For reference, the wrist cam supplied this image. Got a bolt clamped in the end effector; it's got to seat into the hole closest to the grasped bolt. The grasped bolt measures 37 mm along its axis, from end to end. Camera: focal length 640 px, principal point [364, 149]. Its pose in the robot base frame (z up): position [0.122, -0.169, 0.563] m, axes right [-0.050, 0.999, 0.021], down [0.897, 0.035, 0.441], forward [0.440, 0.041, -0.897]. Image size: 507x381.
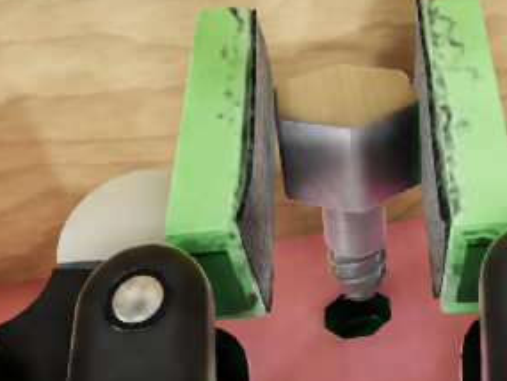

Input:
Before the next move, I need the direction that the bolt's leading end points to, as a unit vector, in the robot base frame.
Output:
[0.99, 0.11, -0.05]

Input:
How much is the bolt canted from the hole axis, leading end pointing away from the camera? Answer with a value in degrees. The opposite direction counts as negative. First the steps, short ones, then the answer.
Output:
If it were straight, the bolt would be seen about 50° from end-on
It's seen about 49° from end-on
Its rear end leans 50 - 49 = 1° closer to the camera, so its leading end points farther from the camera
Answer: 1

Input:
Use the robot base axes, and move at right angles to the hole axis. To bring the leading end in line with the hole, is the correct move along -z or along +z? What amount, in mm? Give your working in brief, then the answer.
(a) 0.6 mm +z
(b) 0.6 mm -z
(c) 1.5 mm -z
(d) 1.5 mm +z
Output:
Move right ≈ -1.2 mm, along [-0.22, 0.97, -0.13]
Move farther from the camera ≈ -1.4 mm, along [0.00, -0.13, -0.99]
z: -1.2 × -0.13 + -1.4 × -0.99 = 1.5 mm
Answer: d

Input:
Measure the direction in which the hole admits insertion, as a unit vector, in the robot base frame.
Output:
[0.98, 0.21, -0.03]

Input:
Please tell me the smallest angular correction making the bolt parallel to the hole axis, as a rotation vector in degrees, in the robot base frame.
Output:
[0, -1, 6]

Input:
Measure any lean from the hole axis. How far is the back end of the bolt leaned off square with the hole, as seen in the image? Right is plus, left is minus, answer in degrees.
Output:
6°

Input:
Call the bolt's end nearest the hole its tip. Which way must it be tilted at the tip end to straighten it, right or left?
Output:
right

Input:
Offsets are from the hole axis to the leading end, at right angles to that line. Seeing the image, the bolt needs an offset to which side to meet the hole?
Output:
The left

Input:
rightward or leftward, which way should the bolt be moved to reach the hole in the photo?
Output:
leftward

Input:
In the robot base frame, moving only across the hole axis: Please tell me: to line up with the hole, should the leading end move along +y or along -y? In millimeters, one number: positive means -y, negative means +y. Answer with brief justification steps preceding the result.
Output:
Move right ≈ -1.2 mm, along [-0.22, 0.97, -0.13]
Move farther from the camera ≈ -1.4 mm, along [0.00, -0.13, -0.99]
y: -1.2 × 0.97 + -1.4 × -0.13 = -1.0 mm
Answer: 1.0

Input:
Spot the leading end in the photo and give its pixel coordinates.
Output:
[359, 291]

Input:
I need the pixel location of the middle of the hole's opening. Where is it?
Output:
[356, 309]

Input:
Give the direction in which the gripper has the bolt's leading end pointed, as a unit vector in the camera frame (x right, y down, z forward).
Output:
[0.06, 0.87, 0.48]

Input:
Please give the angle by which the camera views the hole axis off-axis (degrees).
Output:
49

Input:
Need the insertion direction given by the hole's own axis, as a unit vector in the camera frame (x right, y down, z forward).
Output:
[0.17, 0.87, 0.47]

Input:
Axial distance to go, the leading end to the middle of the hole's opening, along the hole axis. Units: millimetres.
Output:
2.4 mm

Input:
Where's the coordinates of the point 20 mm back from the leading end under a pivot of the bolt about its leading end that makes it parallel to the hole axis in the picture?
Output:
[338, 192]

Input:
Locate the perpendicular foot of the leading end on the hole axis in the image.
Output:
[354, 298]
